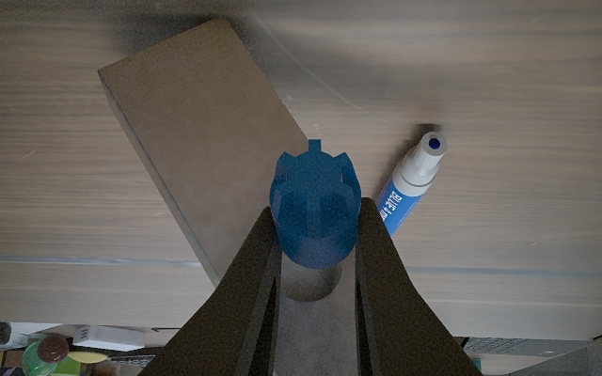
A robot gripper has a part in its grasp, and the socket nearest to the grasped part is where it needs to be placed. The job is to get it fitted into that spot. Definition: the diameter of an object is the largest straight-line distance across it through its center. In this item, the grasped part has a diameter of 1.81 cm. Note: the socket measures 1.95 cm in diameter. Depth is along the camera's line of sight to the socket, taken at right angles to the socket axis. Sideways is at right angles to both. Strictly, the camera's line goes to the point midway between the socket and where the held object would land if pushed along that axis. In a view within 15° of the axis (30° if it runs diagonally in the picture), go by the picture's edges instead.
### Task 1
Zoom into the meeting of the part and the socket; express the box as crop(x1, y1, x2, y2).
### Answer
crop(240, 136, 480, 376)
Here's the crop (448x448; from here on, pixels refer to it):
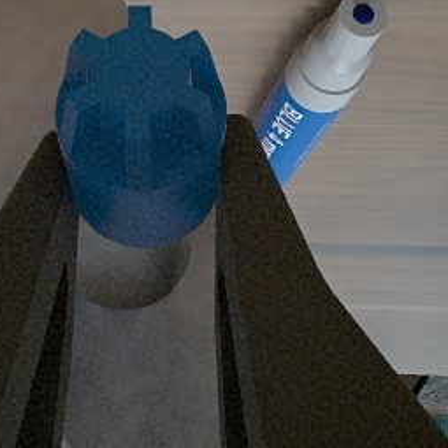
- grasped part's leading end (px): (144, 178)
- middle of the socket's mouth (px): (122, 240)
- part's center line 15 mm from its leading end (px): (141, 126)
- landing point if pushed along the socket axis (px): (121, 239)
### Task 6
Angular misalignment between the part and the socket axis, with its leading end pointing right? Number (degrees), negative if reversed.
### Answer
9.0
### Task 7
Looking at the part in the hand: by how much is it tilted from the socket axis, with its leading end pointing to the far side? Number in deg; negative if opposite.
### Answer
-0.5
